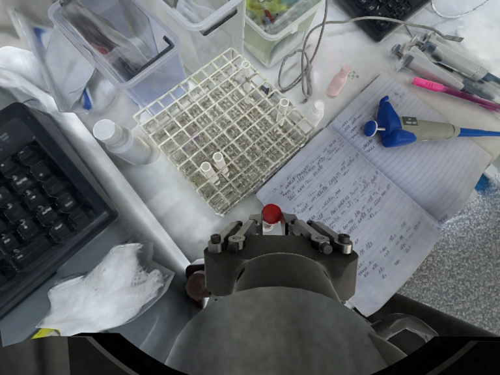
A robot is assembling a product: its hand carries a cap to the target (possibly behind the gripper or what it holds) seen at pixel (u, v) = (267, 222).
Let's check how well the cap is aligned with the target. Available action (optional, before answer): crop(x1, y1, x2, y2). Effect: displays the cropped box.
crop(230, 170, 330, 270)
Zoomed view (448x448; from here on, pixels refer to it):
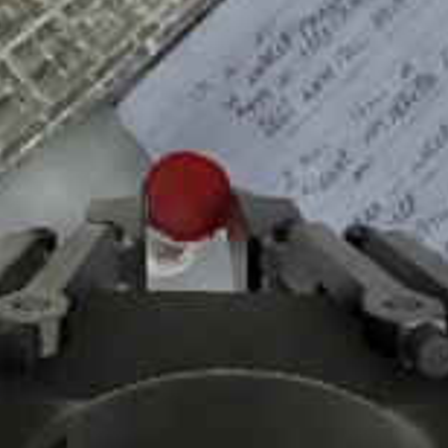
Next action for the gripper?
Tilt the cap's rear end 6° right and 4° toward the bottom of the picture, pivoting on its leading end. Move the cap 1.8 mm left and 7.4 mm toward the bottom of the picture. Then guide it straight on.
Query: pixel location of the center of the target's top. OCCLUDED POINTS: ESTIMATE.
[170, 233]
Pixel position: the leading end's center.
[185, 202]
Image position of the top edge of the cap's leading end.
[184, 158]
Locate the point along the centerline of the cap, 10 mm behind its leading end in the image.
[186, 197]
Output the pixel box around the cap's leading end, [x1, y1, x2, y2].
[141, 159, 229, 246]
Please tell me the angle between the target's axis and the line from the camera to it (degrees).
7
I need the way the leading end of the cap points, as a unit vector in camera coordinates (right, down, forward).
[0.08, 0.26, 0.96]
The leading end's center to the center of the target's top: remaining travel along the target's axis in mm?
Unclear from nearly end-on: probably 4 to 31 mm. A side view would help.
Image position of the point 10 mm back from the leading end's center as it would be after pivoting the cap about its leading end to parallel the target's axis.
[190, 199]
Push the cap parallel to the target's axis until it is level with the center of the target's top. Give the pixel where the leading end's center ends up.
[176, 207]
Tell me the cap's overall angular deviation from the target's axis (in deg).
7
